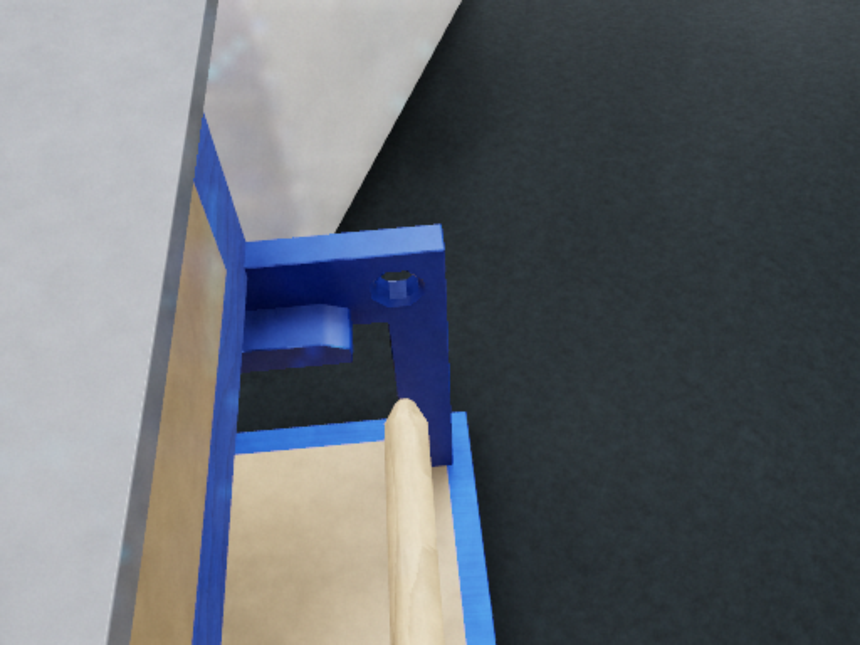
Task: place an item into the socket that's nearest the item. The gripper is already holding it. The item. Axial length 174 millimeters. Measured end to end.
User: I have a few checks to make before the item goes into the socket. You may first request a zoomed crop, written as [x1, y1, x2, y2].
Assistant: [200, 100, 680, 580]
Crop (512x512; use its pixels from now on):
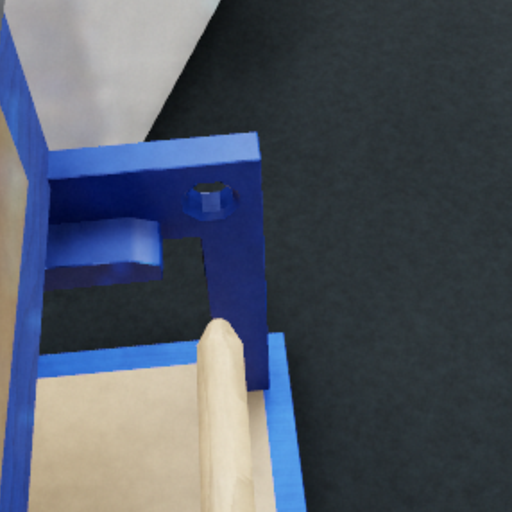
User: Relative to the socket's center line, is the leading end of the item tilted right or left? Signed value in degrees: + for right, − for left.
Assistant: +1
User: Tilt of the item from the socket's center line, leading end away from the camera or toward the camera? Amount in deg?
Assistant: away, 8 degrees
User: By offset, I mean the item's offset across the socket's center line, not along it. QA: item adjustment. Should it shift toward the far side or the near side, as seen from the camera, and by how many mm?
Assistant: Far side, 6 mm
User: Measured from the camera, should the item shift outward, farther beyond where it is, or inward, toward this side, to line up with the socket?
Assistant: Outward
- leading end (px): (218, 323)
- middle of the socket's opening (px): (210, 201)
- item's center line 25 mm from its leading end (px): (225, 448)
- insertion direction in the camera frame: [-0.08, -0.80, 0.60]
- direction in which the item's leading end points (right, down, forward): [-0.06, -0.71, 0.70]
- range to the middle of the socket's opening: 17.7 cm
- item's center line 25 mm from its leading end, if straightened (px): (228, 457)
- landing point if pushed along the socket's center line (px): (207, 182)
